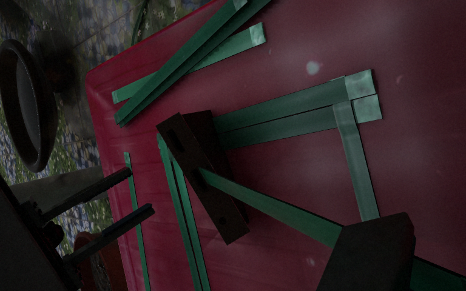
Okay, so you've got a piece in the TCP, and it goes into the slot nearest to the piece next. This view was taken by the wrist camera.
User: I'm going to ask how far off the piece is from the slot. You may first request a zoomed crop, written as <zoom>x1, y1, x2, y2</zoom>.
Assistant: <zoom>150, 120, 250, 220</zoom>
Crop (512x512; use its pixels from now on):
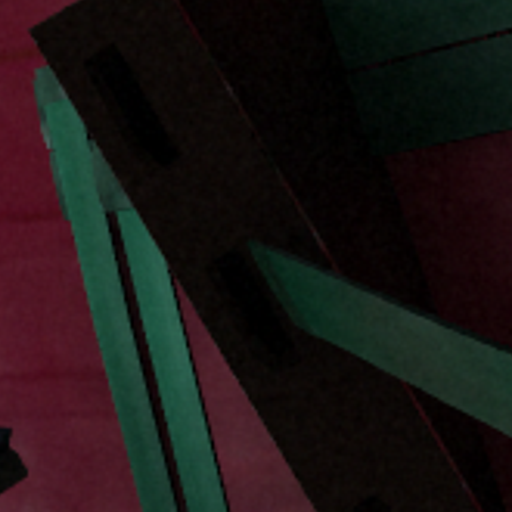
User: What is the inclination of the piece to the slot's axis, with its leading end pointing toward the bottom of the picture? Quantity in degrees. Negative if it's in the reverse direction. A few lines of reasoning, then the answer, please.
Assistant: Leading end at (272, 283)
50 mm back along its center line: (358, 324)
If it were straight, that would be at (269, 311)
The difference has a component of 14.0 px toward the bottom of the picture
At about 7.45 px/mm, that's 14.0 / 7.45 = 1.9 mm
Its tail end leans asin(1.9 / 50) = 2° that way, so its leading end points toward the top of the picture
So: -2
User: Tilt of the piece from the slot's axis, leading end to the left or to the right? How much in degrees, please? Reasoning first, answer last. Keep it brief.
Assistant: Leading end at (272, 283)
50 mm back along its center line: (358, 324)
If it were straight, that would be at (269, 311)
The difference has a component of 89.1 px to the right
At about 7.47 px/mm, that's 89.1 / 7.47 = 11.9 mm
Its tail end leans asin(11.9 / 50) = 14° that way, so its leading end points to the left
So: left, 14 degrees
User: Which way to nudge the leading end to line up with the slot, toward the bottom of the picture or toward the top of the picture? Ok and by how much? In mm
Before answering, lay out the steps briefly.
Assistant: Leading end at (272, 283), slot at (251, 314)
Gap along the axis ≈ 2.1 mm
Pushed straight in, it lands at (273, 282)
Its miss has a component of 31.7 px toward the top of the picture
Scale that way ≈ 6.4 px/mm
Offset = 31.7 / 6.4 = 5.0 mm
So: down, 5.0 mm
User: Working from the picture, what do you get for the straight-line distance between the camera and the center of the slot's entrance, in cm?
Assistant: 36.2 cm
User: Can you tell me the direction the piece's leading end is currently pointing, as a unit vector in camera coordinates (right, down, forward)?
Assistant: [-0.29, -0.05, 0.96]
